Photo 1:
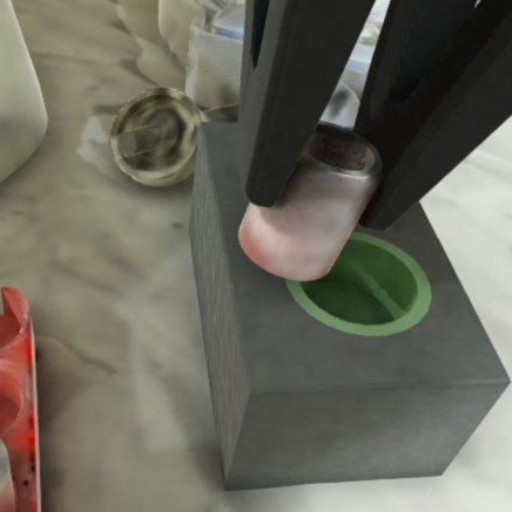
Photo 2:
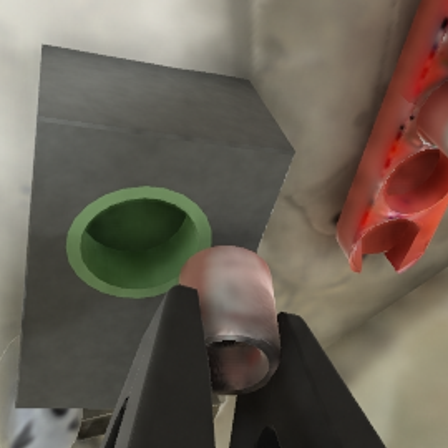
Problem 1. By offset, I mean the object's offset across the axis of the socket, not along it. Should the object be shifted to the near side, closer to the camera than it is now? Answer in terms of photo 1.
No
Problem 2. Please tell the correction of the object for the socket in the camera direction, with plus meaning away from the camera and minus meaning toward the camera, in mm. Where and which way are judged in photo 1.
+5.2 mm
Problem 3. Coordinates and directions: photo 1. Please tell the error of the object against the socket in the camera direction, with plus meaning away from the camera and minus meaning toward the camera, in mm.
-5.2 mm
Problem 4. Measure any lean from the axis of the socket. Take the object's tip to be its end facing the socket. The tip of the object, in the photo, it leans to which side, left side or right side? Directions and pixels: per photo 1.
left
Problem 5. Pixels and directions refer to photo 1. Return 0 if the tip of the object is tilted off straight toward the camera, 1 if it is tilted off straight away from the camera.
0
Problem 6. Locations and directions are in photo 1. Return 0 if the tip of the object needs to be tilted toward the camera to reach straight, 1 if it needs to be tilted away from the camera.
1
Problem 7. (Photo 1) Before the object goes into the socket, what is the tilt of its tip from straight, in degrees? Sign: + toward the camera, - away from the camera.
+7°
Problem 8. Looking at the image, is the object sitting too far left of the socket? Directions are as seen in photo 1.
Yes
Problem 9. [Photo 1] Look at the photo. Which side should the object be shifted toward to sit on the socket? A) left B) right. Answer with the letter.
B
